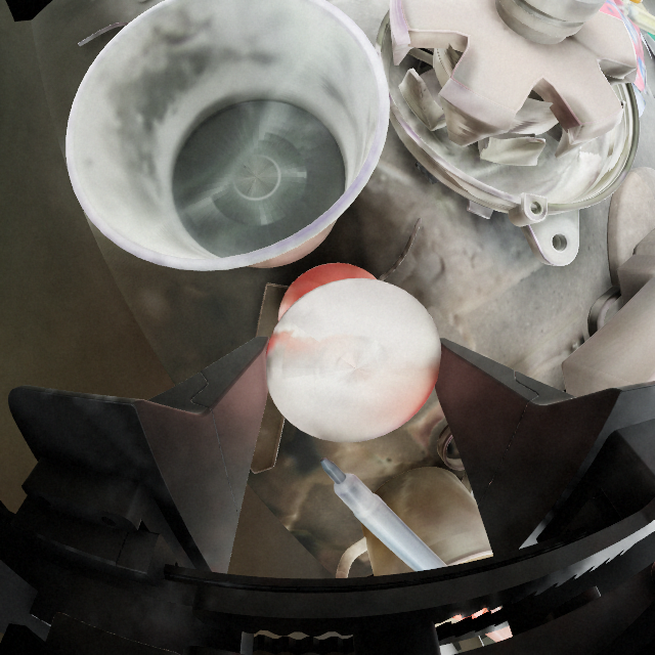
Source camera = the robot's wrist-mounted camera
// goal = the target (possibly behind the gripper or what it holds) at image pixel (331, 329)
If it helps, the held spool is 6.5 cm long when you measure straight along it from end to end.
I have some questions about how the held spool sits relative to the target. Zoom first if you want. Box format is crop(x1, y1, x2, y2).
crop(210, 150, 530, 470)
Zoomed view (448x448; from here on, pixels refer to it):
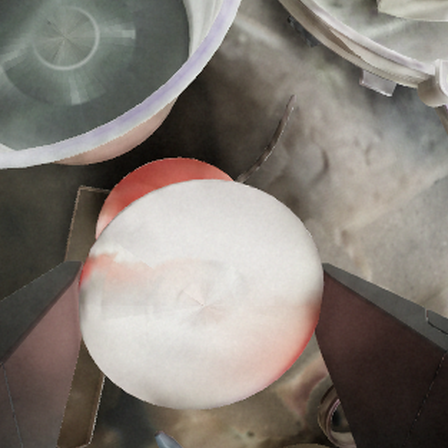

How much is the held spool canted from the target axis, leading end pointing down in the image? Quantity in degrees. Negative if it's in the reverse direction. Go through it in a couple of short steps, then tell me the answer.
Leading end at [175, 236]
50 mm back along its center line: [192, 283]
If it were straight, that would be at [195, 265]
The difference has a component of 18.3 px down in the image
At about 3.91 px/mm, that's 18.3 / 3.91 = 4.7 mm
Its tail end leans asin(4.7 / 50) = 5° that way, so its leading end points up in the image
Answer: -5

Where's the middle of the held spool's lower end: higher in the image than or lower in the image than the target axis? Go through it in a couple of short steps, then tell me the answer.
Leading end at [175, 236], target at [169, 250]
Gap along the axis ≈ 8.4 mm
Pushed straight on, it lands at [173, 232]
Its miss has a component of 17.9 px up in the image
Scale that way ≈ 2.66 px/mm
Offset = 17.9 / 2.66 = 6.7 mm
Answer: higher
